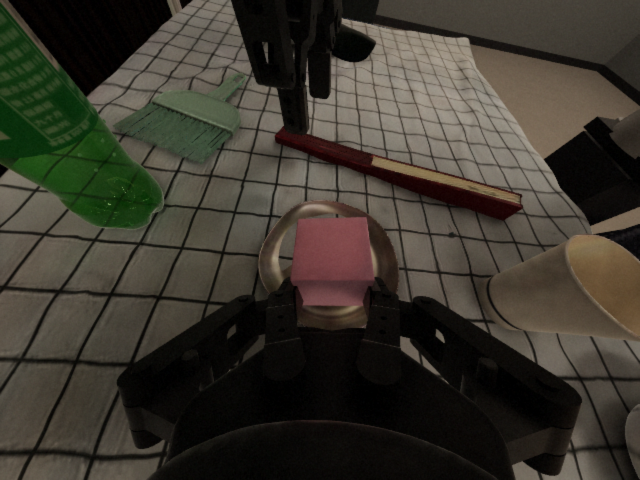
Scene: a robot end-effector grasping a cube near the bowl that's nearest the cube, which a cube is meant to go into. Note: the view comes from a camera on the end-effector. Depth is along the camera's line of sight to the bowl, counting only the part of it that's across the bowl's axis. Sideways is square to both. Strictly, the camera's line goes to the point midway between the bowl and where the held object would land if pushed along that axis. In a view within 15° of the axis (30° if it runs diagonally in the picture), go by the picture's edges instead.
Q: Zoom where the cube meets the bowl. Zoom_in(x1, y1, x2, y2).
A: zoom_in(150, 130, 500, 480)
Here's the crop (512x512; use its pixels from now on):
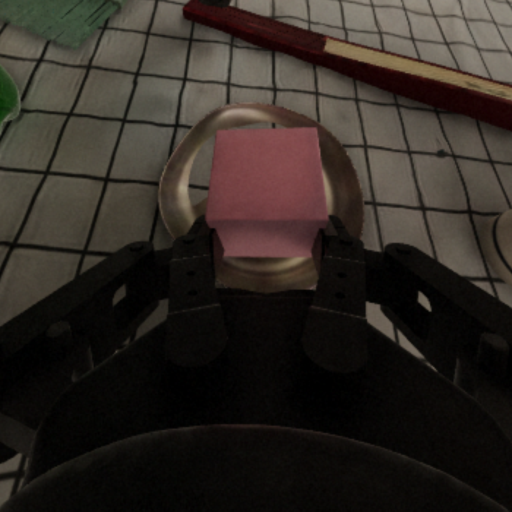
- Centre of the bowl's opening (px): [263, 184]
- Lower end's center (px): [267, 214]
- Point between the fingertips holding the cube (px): [267, 226]
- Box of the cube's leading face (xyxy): [221, 178, 314, 258]
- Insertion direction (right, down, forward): [-0.14, 0.46, 0.88]
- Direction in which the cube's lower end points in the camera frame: [0.06, 0.58, 0.81]
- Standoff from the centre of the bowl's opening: 13.7 mm
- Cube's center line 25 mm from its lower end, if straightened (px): [276, 200]
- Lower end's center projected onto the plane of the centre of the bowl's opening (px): [262, 221]

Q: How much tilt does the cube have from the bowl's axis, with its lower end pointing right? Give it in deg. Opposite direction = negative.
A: 14

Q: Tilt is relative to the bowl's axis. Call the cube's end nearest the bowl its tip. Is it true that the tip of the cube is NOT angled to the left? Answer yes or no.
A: yes

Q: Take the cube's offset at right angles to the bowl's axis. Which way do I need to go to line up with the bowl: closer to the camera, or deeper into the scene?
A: Deeper into the scene.
